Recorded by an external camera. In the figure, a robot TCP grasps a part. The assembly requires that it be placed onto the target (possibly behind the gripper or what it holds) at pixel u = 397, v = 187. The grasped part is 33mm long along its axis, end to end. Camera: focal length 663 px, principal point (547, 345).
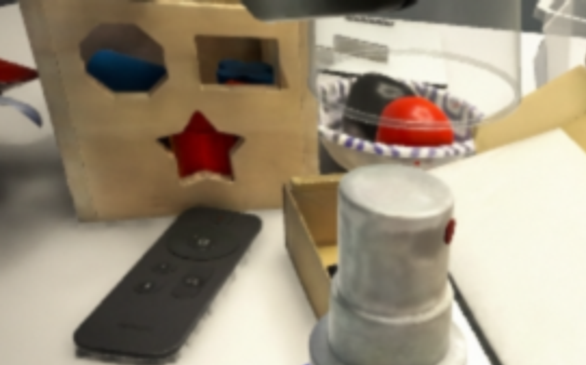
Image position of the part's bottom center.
(418, 88)
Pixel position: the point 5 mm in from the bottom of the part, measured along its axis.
(417, 48)
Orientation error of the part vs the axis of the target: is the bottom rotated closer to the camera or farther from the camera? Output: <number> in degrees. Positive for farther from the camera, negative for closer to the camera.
1
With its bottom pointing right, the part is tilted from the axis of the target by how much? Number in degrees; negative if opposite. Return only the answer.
4
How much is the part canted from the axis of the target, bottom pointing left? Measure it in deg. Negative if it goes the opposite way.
-4
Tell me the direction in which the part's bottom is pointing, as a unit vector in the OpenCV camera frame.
[-0.12, 0.76, 0.64]
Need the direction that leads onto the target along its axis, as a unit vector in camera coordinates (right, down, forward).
[-0.19, 0.77, 0.61]
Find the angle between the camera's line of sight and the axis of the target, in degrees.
64°
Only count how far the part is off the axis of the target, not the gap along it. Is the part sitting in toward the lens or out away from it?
in
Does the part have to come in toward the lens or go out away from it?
out
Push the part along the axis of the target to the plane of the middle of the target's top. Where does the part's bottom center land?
(410, 204)
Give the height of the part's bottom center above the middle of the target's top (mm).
17.1 mm
